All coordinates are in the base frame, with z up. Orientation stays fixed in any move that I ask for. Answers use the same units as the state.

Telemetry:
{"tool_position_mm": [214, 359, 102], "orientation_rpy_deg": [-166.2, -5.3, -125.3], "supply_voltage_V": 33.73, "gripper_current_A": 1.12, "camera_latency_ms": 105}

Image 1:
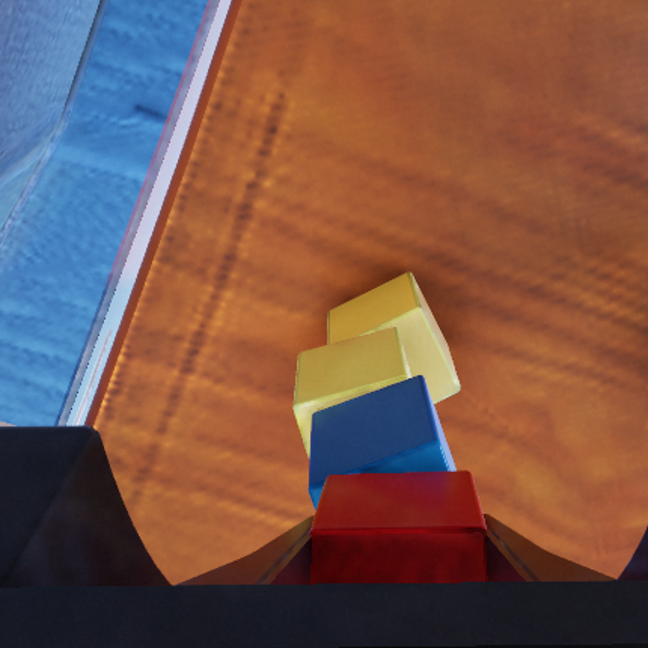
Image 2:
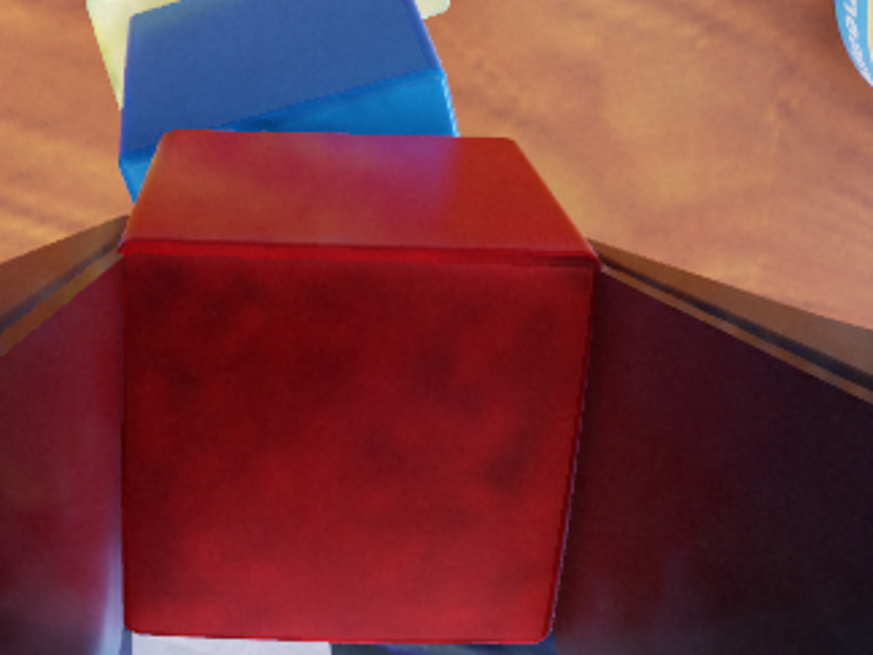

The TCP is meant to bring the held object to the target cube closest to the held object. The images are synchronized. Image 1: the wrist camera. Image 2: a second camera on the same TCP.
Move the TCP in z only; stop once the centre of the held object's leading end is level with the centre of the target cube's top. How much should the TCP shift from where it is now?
[0, 0, -7]
